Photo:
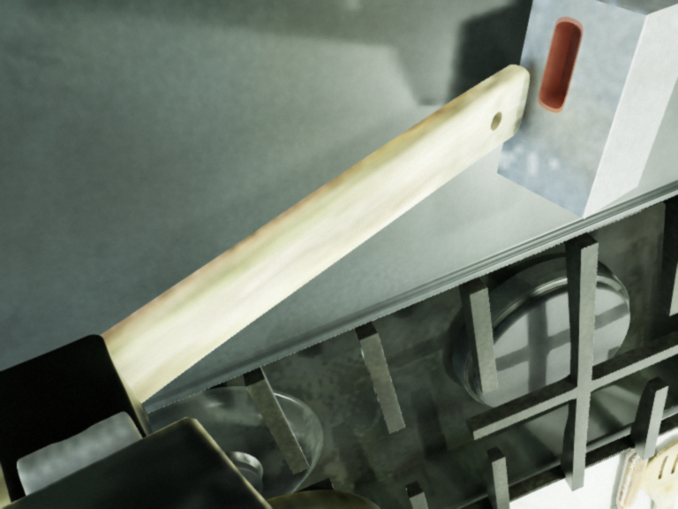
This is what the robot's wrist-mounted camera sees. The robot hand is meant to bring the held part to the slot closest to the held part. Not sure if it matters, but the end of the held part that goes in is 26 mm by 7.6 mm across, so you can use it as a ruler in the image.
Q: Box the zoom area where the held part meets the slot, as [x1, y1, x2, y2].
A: [240, 0, 590, 350]
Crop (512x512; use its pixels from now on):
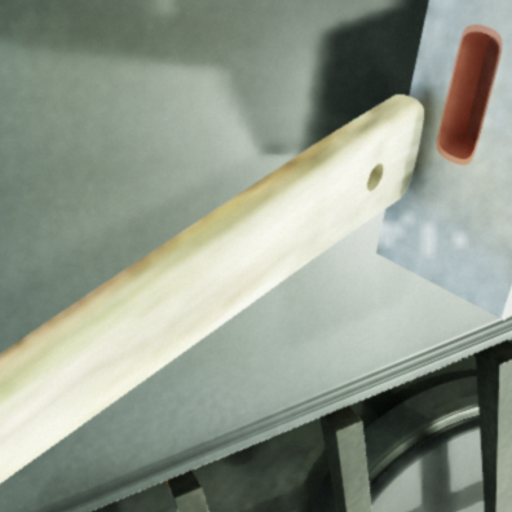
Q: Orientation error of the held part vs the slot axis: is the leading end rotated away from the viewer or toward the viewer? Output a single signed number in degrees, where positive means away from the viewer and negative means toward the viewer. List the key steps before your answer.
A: If it were straight, the held part would be seen about 39° from end-on
It's seen about 34° from end-on
Its tail end leans 39 - 34 = 5° toward the viewer, so its leading end points away from the viewer
Answer: 5
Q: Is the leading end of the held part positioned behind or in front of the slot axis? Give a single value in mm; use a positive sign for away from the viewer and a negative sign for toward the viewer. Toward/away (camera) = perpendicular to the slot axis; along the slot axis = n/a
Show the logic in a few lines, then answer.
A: Leading end at x=407, y=141, slot at x=467, y=97
Gap along the axis ≈ 2.0 mm
Pushed straight in, it lands at x=412, y=139
Its miss has a component of 65.9 px away from the viewer
Scale that way ≈ 3.79 px/mm
Offset = 65.9 / 3.79 = 17.4 mm
Answer: 17.4
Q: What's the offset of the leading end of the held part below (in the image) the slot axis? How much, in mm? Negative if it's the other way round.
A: 4.2
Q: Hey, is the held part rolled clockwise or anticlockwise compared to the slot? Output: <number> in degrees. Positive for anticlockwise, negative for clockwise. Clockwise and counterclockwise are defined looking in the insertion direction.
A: -1
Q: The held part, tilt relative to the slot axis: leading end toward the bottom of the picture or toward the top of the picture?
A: Up
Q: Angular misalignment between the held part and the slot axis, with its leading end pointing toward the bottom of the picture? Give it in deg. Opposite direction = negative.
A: -8
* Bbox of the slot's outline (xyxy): [439, 31, 498, 158]
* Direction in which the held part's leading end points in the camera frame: [0.64, -0.49, 0.58]
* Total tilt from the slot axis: 10°
